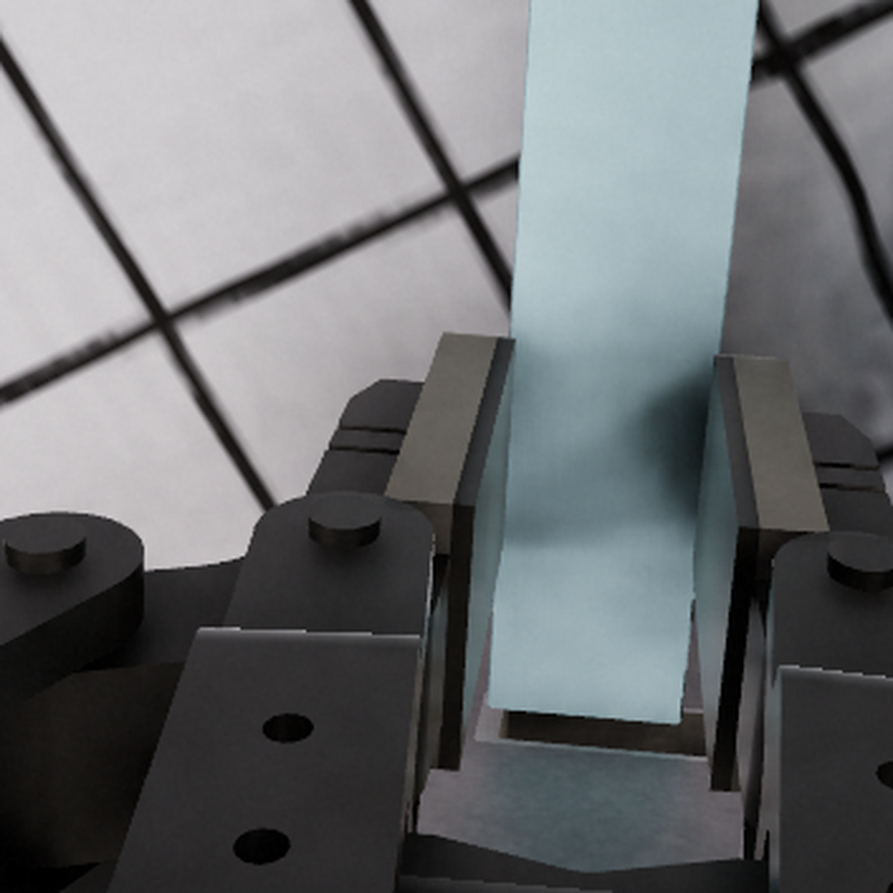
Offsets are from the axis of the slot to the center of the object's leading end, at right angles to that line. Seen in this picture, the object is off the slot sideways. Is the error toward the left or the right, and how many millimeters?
Toward the left, 3.4 mm
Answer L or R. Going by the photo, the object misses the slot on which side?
L
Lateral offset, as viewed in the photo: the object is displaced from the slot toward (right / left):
Left
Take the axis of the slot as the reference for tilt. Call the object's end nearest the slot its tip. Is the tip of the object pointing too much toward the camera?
No
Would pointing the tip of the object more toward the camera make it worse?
No
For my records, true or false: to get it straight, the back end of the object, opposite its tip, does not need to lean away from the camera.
False
